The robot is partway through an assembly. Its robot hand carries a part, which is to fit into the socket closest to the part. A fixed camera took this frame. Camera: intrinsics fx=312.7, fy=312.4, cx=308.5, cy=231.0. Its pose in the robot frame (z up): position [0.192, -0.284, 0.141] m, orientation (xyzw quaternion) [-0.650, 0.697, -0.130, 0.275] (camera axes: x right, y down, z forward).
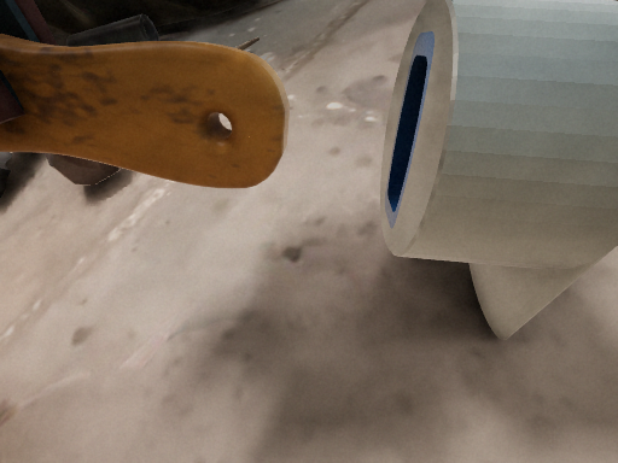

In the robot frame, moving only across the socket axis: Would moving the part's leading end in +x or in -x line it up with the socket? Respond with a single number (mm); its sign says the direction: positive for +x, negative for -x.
-0.1

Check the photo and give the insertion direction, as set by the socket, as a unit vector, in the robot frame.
[-0.10, -0.97, -0.23]

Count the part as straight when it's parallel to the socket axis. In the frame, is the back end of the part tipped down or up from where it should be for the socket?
up

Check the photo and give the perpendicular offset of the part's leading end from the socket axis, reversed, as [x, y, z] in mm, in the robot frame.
[-0.1, 0.1, -0.2]
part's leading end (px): (286, 129)
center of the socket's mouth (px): (403, 138)
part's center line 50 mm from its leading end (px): (106, 107)
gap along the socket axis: 32.1 mm
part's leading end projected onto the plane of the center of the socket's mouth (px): (404, 138)
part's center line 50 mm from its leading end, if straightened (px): (109, 116)
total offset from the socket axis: 0.2 mm
